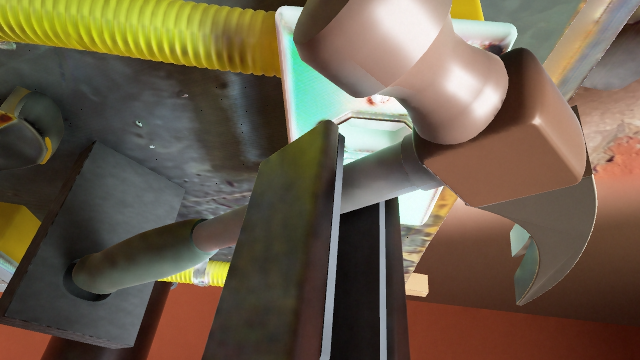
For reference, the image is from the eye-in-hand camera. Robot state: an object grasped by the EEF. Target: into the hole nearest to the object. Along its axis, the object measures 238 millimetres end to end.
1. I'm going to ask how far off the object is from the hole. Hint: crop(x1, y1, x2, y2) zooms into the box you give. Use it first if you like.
crop(40, 180, 220, 360)
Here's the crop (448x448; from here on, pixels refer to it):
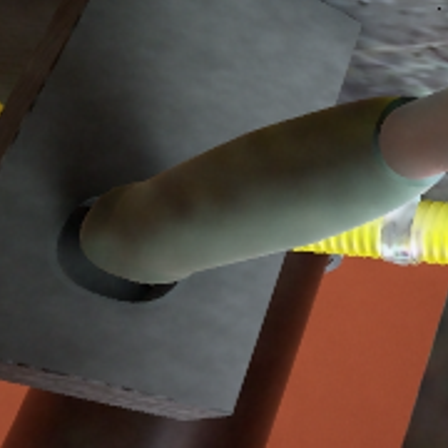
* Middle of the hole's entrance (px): (126, 248)
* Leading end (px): (141, 235)
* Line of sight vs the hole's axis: 23°
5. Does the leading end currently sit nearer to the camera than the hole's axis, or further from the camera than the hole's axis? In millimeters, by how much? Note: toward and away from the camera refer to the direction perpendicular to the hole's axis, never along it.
0 mm
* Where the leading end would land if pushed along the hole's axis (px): (124, 242)
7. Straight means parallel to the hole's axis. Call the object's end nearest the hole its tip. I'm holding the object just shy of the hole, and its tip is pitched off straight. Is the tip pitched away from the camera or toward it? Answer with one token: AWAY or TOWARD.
AWAY
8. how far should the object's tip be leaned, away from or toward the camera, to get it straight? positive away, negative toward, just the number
-7°
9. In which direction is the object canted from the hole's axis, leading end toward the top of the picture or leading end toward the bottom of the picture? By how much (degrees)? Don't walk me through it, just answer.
Up, 1°
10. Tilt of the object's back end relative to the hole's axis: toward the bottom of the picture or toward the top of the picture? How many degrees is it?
Down, 1°
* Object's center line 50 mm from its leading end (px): (224, 208)
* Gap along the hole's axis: 9 mm
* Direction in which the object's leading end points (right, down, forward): [-0.70, 0.27, 0.66]
